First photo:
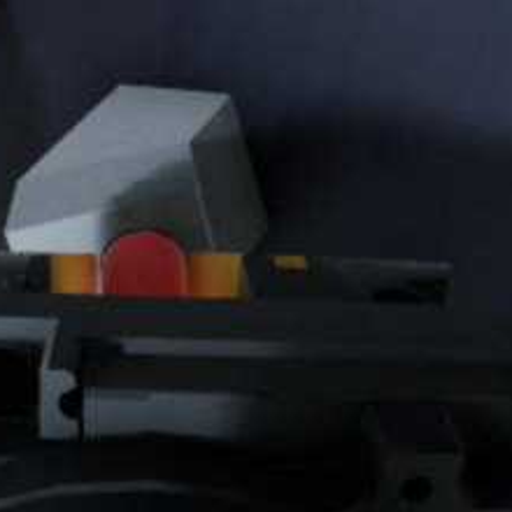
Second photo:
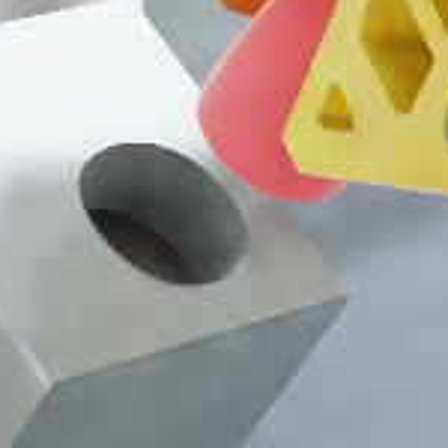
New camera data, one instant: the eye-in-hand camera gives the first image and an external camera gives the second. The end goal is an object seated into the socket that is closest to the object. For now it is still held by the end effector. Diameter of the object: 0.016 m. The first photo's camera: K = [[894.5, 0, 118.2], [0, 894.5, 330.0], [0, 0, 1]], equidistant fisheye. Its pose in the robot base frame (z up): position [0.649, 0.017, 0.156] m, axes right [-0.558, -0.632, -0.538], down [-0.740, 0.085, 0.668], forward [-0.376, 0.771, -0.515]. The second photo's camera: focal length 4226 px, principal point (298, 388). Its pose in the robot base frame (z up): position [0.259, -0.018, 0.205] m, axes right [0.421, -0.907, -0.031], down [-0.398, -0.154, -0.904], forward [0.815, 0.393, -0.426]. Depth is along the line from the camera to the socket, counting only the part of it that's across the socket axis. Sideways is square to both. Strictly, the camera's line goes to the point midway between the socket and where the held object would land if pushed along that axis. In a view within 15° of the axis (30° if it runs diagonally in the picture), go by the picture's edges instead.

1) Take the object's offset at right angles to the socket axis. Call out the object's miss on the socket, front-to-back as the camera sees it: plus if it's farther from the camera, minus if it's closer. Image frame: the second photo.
+4.6 mm
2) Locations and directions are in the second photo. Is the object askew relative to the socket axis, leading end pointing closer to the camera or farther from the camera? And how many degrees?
Closer, 1°
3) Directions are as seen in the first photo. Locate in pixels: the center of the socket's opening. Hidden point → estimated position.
(142, 266)
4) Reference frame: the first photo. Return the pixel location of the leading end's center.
(144, 266)
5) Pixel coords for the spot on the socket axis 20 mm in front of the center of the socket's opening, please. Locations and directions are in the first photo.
(143, 321)
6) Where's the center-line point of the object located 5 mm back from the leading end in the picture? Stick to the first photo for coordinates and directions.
(144, 280)
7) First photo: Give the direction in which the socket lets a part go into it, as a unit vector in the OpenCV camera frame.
[0.01, -0.58, 0.82]
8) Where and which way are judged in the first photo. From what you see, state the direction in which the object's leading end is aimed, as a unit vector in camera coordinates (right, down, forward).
[0.03, -0.57, 0.82]
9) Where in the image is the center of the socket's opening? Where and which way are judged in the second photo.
(164, 212)
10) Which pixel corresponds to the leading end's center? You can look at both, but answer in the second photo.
(271, 140)
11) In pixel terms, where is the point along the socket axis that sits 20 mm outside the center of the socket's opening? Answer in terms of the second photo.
(257, 75)
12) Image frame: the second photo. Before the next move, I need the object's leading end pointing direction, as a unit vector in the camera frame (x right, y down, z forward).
[-0.45, 0.61, 0.65]
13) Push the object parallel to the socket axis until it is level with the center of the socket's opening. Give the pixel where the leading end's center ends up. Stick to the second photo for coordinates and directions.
(220, 213)
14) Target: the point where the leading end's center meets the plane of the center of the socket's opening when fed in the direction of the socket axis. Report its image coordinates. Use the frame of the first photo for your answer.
(143, 238)
